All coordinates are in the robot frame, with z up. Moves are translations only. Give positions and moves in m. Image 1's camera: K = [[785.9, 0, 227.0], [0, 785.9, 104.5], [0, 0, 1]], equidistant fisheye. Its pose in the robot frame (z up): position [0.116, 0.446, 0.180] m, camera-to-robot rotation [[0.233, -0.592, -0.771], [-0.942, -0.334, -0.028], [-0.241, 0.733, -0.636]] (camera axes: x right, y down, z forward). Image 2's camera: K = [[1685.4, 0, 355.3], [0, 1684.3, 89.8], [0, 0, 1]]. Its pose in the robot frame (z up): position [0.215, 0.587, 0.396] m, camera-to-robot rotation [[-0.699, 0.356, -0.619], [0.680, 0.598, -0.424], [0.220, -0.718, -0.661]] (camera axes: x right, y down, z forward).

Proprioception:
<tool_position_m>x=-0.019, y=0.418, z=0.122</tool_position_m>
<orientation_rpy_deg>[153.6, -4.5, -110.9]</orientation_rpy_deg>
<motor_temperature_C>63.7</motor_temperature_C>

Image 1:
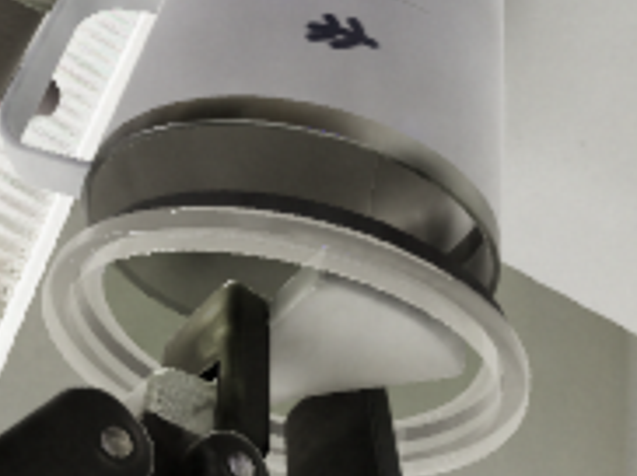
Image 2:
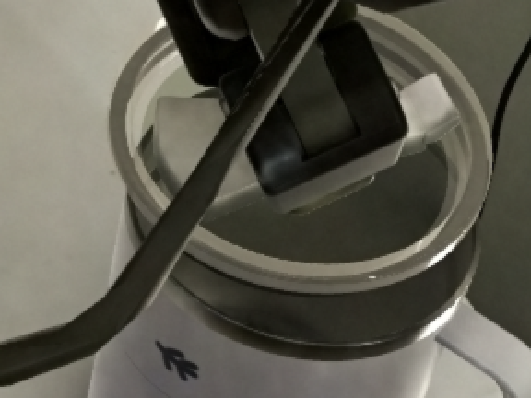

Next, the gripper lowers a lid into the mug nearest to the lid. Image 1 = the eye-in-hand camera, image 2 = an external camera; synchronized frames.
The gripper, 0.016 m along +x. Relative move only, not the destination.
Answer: x=0.016, y=0.000, z=0.000
